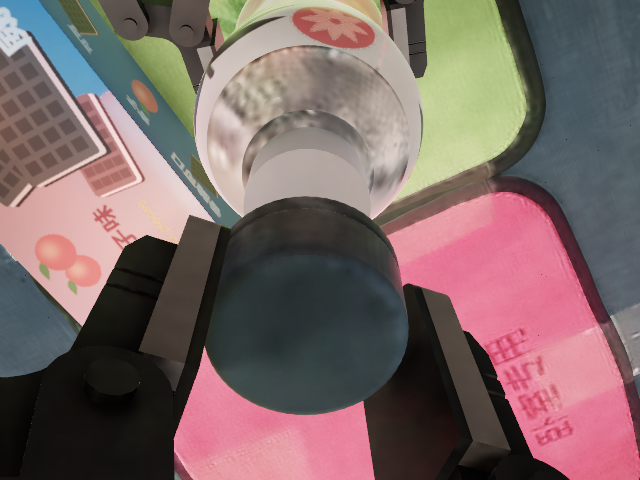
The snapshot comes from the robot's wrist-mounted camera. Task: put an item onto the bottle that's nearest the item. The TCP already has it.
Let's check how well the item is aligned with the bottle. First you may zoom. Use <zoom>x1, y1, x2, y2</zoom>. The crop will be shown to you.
<zoom>180, 60, 560, 440</zoom>
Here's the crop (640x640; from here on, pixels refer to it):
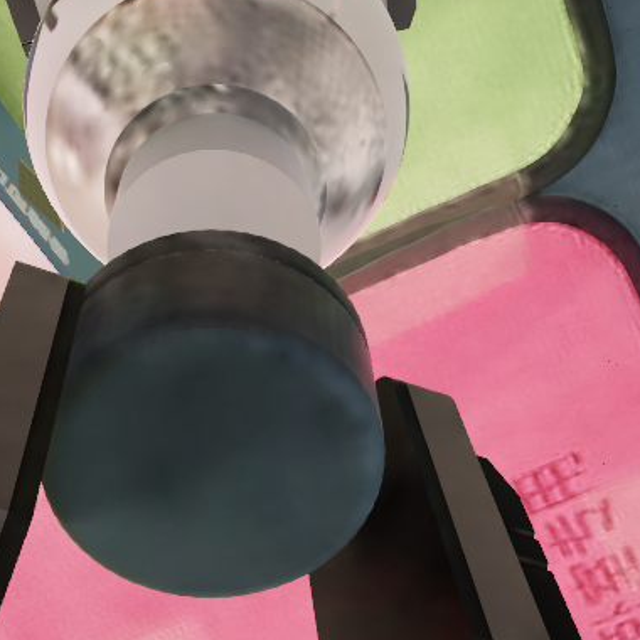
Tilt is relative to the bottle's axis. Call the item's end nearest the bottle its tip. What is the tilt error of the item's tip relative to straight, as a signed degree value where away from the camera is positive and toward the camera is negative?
-2.6°
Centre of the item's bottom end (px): [211, 368]
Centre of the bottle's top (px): [214, 252]
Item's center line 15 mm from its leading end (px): [212, 458]
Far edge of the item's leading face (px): [210, 492]
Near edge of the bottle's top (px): [215, 148]
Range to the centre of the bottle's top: 13.8 cm
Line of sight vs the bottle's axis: 23.7°
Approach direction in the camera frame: [-0.01, -0.44, 0.90]
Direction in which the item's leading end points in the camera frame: [-0.02, -0.48, 0.87]
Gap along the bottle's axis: 29.6 mm
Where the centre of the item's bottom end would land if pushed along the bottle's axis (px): [213, 251]
